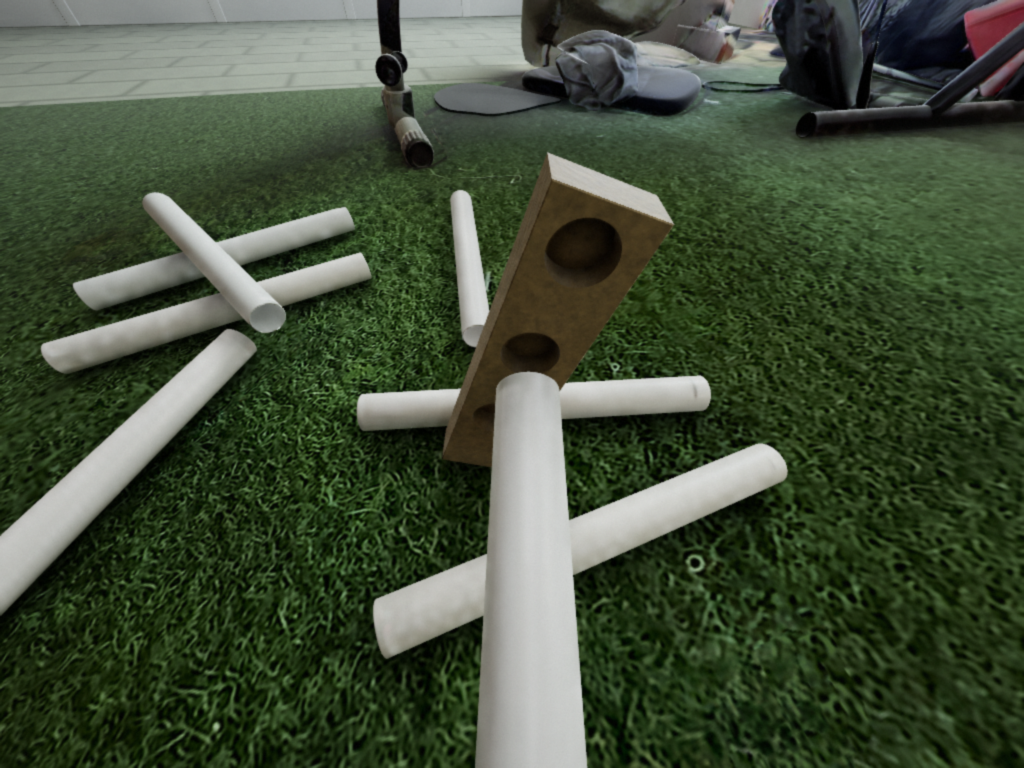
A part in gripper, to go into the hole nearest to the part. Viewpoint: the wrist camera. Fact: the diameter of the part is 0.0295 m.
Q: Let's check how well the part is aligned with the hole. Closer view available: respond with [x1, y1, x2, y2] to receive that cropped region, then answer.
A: [340, 210, 720, 590]
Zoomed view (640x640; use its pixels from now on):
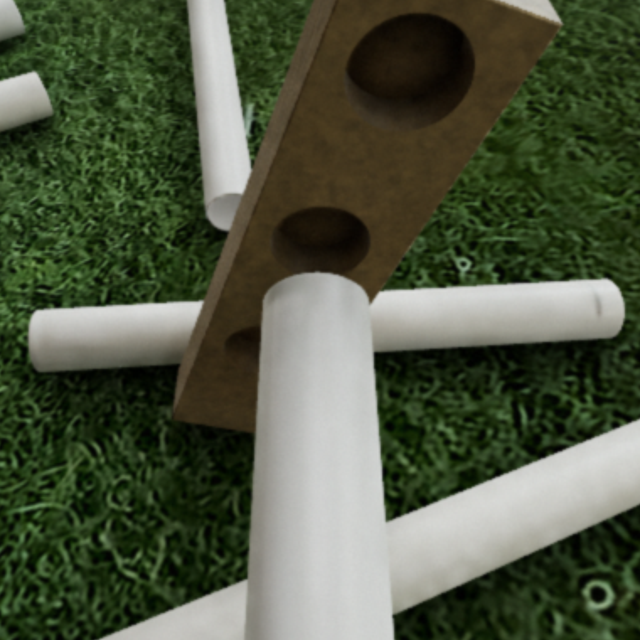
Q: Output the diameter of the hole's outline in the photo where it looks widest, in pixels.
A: 100 px
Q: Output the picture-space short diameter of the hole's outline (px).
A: 71 px
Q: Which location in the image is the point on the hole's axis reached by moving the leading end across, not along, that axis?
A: (322, 304)
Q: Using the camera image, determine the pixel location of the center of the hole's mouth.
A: (320, 244)
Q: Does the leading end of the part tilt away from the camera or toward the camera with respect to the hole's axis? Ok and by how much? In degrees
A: Toward, 3°
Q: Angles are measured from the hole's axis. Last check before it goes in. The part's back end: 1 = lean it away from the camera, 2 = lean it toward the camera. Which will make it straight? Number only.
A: 2
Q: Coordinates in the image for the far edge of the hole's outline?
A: (321, 278)
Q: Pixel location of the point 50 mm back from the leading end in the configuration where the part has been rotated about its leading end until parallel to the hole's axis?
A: (321, 475)
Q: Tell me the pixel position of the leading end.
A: (315, 305)
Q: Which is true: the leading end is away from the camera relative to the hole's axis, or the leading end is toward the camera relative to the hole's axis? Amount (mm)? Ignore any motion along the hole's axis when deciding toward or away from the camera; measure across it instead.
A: Away, 0.1 mm
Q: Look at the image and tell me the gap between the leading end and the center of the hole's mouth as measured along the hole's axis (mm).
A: 23.8 mm
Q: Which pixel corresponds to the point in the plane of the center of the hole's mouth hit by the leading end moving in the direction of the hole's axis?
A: (313, 245)
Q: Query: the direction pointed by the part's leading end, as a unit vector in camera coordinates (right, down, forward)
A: [0.02, -0.79, 0.61]
